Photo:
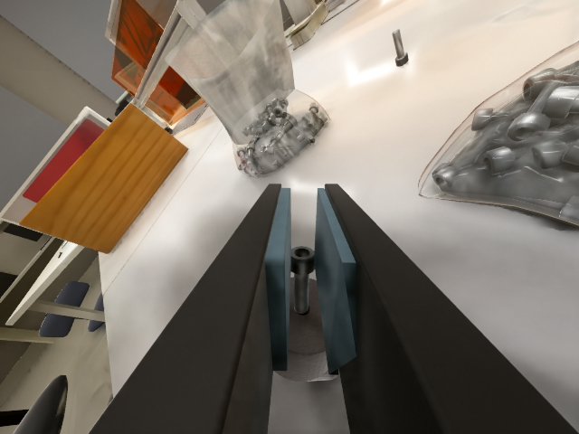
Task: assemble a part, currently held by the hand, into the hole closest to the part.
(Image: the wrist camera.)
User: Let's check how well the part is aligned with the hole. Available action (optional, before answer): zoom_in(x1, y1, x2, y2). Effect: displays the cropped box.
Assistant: zoom_in(250, 250, 360, 360)
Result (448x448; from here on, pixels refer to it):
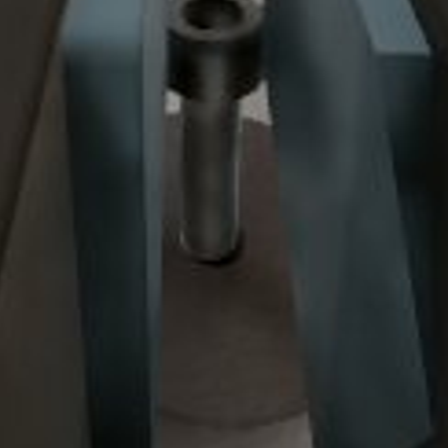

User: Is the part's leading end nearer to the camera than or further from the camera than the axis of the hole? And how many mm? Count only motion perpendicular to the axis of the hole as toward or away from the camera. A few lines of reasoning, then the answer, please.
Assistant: Leading end at (208, 239), hole at (213, 238)
Gap along the axis ≈ 2.6 mm
Pushed straight in, it lands at (205, 256)
Its miss has a component of 19.6 px nearer to the camera
Scale that way ≈ 8.78 px/mm
Offset = 19.6 / 8.78 = 2.2 mm
Answer: 2.2 mm nearer

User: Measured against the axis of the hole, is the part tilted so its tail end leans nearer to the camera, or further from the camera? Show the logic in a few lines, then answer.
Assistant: Leading end at (208, 239)
20 mm back along its center line: (211, 70)
If it were straight, that would be at (230, 89)
The difference has a component of 17.2 px further from the camera
At about 8.12 px/mm, that's 17.2 / 8.12 = 2.1 mm
Its tail end leans asin(2.1 / 20) = 6° that way, so its leading end points nearer to the camera
Answer: Further

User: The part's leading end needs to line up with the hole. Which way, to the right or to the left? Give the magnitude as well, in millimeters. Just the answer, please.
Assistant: 0.5 mm right

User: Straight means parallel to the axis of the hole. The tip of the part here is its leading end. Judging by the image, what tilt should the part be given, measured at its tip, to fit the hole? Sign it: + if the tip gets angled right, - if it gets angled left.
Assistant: -5°
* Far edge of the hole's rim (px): (217, 211)
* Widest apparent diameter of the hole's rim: 64 px
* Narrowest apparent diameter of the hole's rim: 53 px
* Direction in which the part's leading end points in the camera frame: [0.01, 0.92, 0.39]
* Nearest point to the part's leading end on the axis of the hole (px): (216, 221)
